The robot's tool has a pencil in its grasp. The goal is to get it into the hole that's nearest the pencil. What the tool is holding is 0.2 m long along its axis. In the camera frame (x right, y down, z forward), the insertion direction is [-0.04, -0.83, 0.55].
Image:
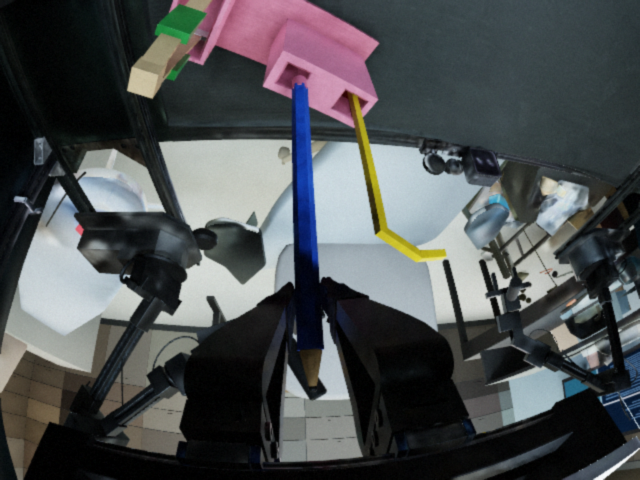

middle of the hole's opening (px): (292, 78)
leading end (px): (299, 80)
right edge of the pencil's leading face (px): (306, 80)
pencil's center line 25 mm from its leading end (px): (300, 100)
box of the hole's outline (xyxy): [274, 62, 311, 93]
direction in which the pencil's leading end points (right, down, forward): [-0.06, -0.89, 0.45]
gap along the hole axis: 4.6 mm
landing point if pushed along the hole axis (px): (299, 77)
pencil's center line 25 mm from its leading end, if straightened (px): (299, 97)

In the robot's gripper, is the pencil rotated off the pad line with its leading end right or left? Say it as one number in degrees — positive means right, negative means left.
0

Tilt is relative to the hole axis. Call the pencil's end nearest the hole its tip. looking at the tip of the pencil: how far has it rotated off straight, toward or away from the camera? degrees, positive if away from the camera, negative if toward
-6°

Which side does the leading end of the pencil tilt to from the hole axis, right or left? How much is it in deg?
1° left

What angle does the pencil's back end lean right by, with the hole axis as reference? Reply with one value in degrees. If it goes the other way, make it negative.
+1

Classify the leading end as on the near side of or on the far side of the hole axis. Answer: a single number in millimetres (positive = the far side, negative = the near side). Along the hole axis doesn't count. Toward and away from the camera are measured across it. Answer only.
-0.5
